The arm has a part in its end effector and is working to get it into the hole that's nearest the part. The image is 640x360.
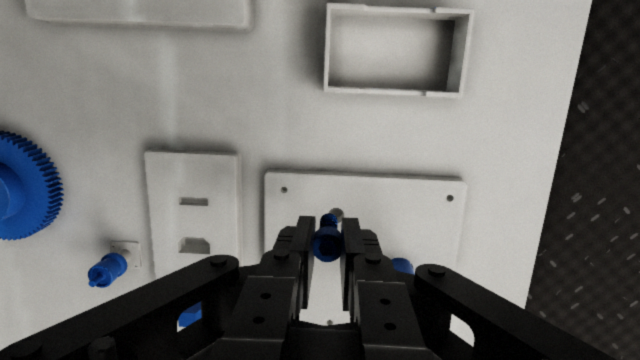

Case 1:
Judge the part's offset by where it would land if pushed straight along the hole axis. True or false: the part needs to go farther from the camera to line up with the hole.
True
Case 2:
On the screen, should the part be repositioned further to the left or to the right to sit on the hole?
It should be repositioned further to the right.
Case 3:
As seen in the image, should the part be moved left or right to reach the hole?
Right
